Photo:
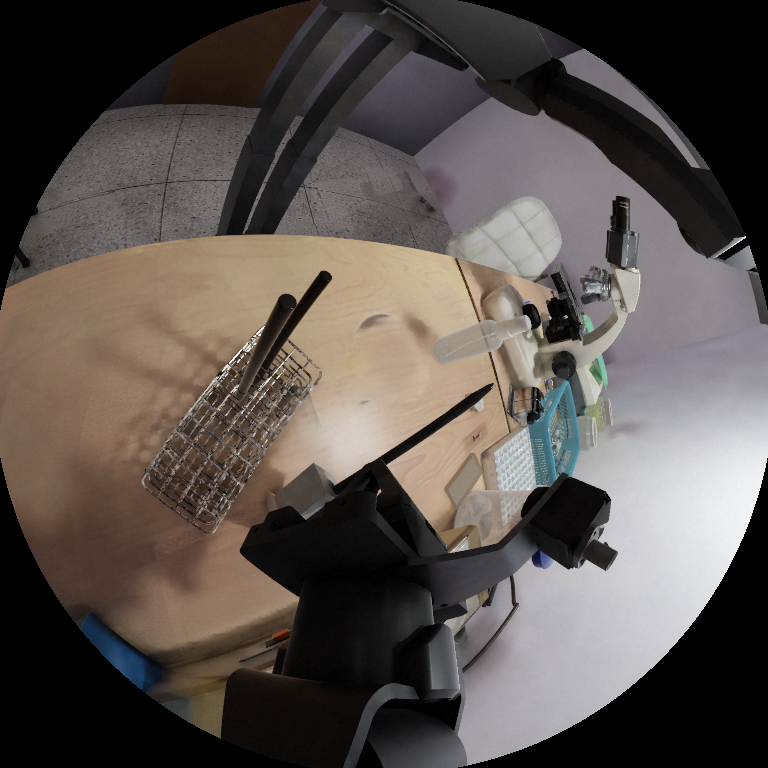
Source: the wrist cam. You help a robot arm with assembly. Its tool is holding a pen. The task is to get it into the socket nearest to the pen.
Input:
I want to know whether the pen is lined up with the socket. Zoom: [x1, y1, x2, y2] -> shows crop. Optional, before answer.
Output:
[270, 440, 370, 540]
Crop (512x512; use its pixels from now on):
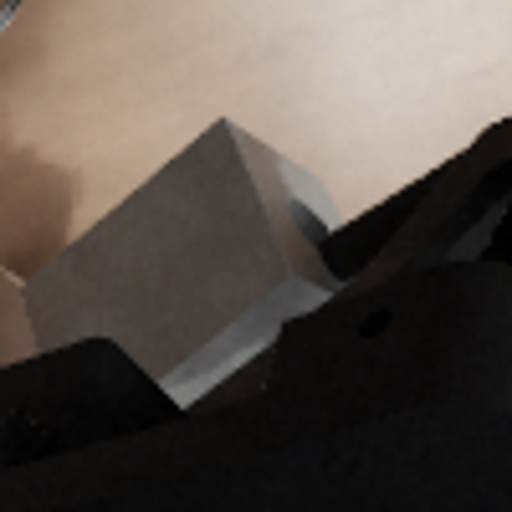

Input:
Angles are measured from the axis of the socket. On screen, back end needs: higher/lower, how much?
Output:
Higher, 8°

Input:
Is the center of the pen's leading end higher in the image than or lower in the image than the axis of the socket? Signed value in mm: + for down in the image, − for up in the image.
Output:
+5

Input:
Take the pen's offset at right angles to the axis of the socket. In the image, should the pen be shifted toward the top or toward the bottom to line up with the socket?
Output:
Toward the top

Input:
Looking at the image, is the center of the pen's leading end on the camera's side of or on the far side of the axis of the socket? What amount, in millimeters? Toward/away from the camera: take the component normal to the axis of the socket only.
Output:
Hard to tell from this view: probably between 13 mm to the camera's side and 2 mm to the camera's side. I'd look again from closer, or from another side.

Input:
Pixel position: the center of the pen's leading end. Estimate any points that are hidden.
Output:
(330, 263)

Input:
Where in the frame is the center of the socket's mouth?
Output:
(314, 229)

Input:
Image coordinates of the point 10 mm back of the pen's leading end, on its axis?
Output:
(386, 229)

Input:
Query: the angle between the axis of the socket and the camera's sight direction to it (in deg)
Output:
72 deg

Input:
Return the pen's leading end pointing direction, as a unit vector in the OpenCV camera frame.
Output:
[-0.83, 0.55, -0.06]

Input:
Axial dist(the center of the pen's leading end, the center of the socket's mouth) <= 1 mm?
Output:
Yes

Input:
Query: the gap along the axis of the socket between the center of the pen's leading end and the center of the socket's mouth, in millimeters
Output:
1 mm

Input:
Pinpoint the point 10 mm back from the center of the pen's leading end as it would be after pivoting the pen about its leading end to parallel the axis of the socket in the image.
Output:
(380, 222)

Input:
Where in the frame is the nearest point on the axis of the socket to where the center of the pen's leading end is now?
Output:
(318, 225)

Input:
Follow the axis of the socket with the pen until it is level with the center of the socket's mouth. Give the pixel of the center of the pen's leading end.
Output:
(325, 266)

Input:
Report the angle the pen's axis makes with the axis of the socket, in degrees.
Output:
8 deg
